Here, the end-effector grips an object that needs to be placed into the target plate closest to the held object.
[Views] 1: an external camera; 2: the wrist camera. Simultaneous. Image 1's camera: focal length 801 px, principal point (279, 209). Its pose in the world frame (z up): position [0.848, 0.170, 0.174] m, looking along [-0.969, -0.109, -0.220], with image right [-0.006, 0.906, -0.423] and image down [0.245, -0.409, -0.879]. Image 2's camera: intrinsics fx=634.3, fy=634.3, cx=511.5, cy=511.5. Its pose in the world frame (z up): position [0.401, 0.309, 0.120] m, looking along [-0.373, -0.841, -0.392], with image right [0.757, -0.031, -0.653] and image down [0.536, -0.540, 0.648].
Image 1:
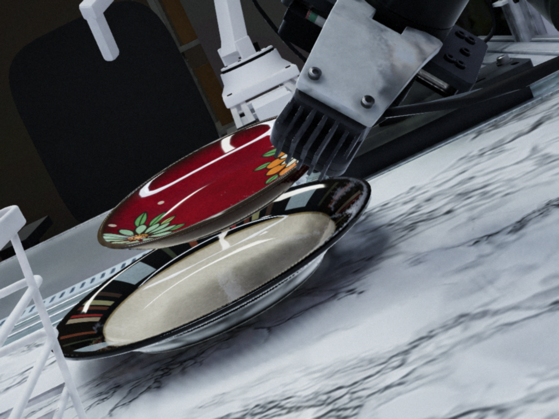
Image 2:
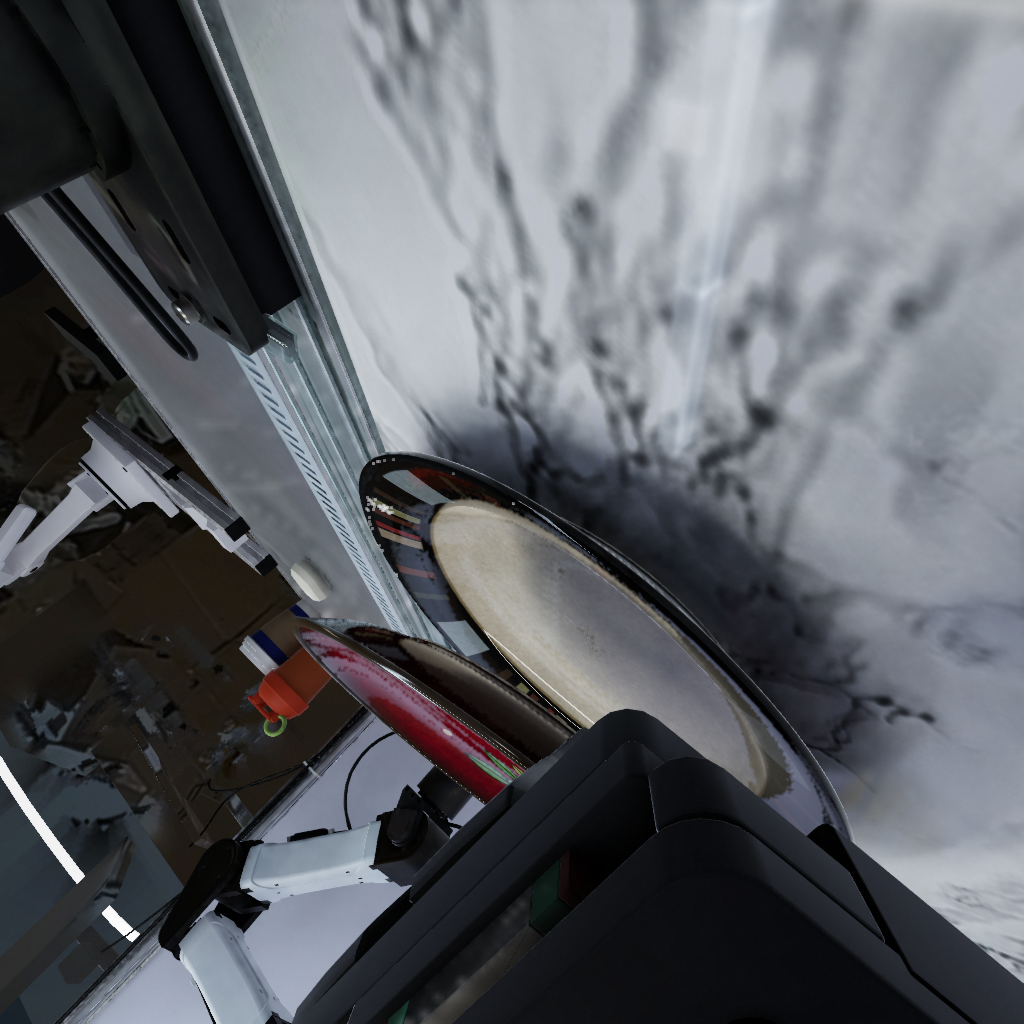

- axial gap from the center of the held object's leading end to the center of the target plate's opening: 29.6 mm
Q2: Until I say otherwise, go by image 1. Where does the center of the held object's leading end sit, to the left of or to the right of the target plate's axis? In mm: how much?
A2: right, 27.7 mm
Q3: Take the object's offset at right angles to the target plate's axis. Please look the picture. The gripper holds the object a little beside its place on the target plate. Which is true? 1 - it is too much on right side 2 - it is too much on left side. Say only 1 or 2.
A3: 1
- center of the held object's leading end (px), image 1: (229, 199)
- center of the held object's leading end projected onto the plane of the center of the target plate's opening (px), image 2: (575, 665)
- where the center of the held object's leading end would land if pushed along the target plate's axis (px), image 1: (250, 241)
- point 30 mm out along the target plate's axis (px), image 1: (188, 215)
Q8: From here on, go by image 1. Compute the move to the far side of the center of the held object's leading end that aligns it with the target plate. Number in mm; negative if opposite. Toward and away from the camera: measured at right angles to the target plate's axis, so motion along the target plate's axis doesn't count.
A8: 12.3
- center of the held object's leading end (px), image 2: (521, 730)
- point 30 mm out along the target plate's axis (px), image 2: (508, 739)
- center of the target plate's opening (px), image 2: (557, 679)
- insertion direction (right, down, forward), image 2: [0.65, -0.65, 0.39]
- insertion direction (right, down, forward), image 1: [0.42, 0.88, 0.22]
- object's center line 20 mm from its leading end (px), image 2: (486, 783)
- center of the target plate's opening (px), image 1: (209, 256)
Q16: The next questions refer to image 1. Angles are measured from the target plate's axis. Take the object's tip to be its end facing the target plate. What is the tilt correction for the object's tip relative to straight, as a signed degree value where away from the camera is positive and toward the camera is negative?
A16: -6°
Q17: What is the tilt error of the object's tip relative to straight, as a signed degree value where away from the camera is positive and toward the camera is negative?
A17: +6°
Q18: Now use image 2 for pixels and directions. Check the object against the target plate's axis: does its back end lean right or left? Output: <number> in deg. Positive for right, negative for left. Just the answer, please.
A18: 6
